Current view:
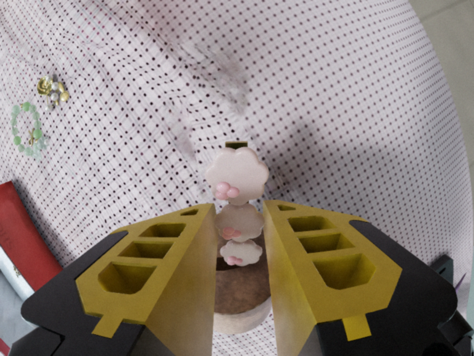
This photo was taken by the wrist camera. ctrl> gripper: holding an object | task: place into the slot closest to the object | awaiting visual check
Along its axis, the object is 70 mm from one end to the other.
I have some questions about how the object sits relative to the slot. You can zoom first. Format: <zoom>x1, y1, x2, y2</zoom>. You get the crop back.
<zoom>150, 186, 320, 356</zoom>
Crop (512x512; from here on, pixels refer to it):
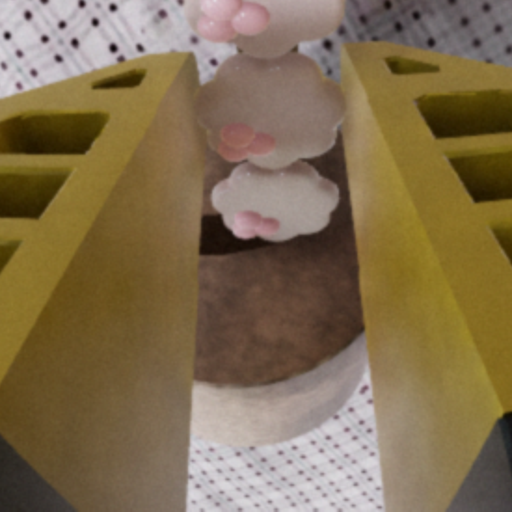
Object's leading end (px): [277, 236]
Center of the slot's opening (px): [233, 227]
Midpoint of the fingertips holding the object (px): [270, 84]
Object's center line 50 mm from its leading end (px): [267, 25]
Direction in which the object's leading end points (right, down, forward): [0.04, 0.74, 0.67]
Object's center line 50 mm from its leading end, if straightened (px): [268, 25]
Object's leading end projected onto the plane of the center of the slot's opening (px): [277, 243]
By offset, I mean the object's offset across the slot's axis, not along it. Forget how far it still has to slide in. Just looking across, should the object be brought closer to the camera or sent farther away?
farther away
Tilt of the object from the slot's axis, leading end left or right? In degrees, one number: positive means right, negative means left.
0
